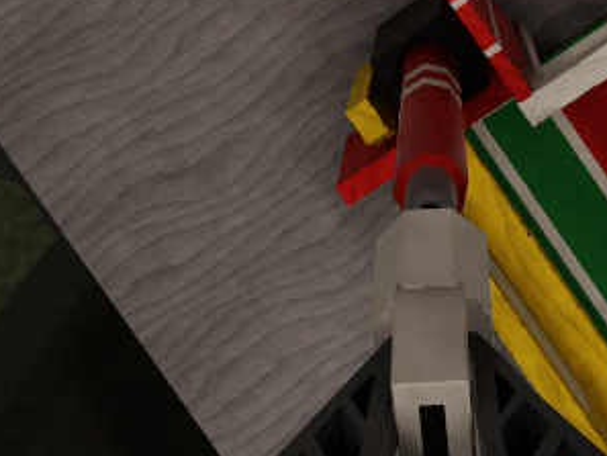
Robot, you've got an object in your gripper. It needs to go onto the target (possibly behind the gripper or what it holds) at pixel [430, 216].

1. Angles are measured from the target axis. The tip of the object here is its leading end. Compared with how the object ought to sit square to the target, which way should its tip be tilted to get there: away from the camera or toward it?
Away from the camera
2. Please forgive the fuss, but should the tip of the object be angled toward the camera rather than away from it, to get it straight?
No
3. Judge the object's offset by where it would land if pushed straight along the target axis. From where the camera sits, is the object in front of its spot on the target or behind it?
behind
